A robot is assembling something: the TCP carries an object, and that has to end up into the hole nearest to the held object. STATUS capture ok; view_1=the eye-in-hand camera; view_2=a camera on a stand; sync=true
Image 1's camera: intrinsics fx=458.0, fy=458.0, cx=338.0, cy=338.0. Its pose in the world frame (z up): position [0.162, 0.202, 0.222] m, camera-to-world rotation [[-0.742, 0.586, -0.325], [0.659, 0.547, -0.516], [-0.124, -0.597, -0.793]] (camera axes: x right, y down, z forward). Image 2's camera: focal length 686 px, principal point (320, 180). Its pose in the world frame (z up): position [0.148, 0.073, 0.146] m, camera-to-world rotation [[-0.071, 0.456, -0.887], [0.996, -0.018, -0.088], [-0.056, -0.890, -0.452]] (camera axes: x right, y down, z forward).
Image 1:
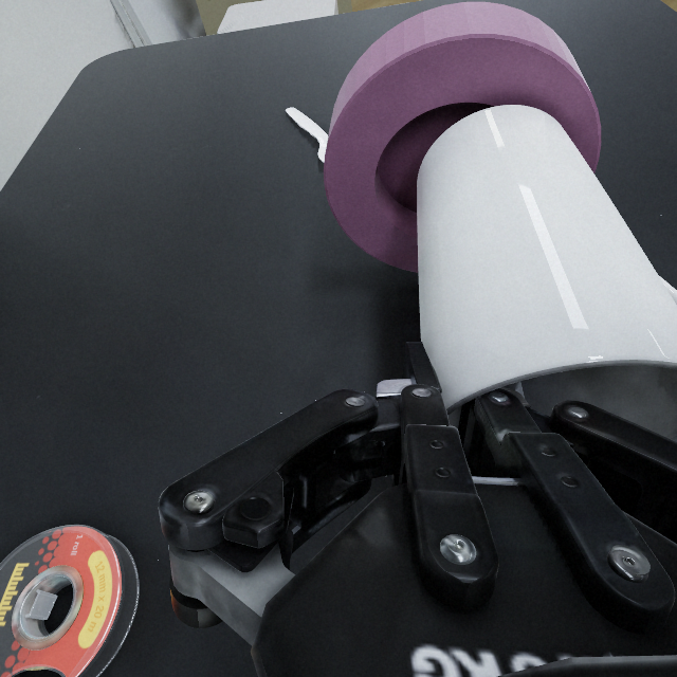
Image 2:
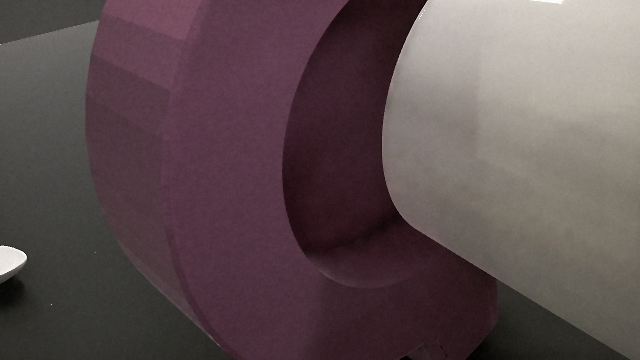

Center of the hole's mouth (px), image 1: (454, 182)
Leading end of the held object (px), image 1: (490, 174)
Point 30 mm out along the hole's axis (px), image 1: (458, 222)
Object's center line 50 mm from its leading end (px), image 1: (512, 251)
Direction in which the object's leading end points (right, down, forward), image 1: [0.00, -0.83, 0.56]
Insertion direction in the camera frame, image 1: [0.08, -0.80, 0.59]
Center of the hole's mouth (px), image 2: (418, 132)
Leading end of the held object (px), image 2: (475, 95)
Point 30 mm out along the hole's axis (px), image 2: (530, 173)
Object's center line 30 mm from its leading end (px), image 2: (597, 132)
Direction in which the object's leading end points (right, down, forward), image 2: [-0.69, -0.34, 0.64]
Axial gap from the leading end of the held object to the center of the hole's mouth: 3.2 mm
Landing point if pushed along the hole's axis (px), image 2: (465, 92)
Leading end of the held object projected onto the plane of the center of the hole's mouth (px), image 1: (489, 170)

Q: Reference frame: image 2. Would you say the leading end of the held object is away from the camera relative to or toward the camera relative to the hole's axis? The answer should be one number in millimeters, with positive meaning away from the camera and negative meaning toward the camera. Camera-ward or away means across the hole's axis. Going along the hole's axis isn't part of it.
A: 11.6

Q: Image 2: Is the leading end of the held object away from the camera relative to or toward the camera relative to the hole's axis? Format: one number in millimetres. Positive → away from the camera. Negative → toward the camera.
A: 11.6

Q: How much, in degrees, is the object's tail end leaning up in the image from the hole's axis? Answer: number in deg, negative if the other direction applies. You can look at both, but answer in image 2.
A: -1
